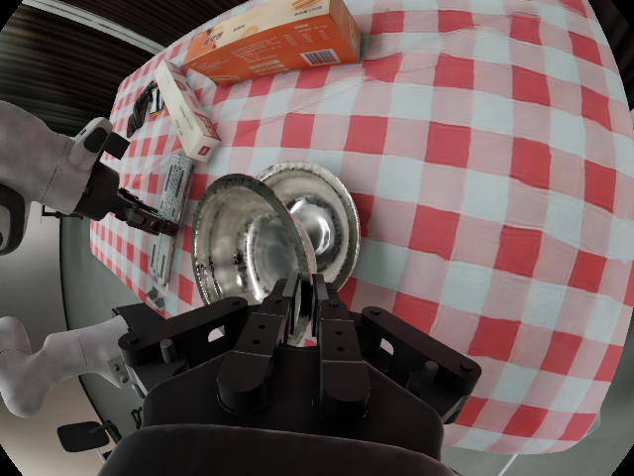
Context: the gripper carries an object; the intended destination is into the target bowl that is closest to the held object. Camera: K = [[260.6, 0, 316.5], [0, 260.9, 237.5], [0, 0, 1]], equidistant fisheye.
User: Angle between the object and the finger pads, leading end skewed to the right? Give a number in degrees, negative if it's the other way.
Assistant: +35.6

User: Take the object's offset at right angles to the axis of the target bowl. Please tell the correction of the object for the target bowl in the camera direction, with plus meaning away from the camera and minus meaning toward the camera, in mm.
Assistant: +3.3 mm

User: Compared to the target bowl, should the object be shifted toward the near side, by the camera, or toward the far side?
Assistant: Toward the far side, 3.3 mm.

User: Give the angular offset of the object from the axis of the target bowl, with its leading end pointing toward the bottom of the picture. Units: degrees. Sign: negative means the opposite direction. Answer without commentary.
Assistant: -6.5

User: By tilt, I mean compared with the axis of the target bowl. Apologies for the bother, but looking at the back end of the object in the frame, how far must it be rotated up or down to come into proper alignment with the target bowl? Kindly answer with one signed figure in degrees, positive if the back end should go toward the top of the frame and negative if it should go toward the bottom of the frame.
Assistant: +6.5°

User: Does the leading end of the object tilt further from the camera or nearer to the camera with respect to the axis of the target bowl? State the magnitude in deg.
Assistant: 9.5° nearer

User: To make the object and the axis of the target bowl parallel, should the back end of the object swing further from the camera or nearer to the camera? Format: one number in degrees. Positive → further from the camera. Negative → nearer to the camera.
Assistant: -9.5
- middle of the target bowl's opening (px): (286, 234)
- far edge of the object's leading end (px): (250, 259)
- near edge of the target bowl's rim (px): (350, 228)
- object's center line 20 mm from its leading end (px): (259, 264)
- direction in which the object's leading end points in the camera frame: [0.58, -0.13, 0.80]
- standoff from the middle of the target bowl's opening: 19.0 mm
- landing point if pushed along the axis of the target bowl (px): (290, 257)
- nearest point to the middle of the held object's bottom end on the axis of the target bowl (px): (273, 234)
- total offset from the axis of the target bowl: 21.0 mm
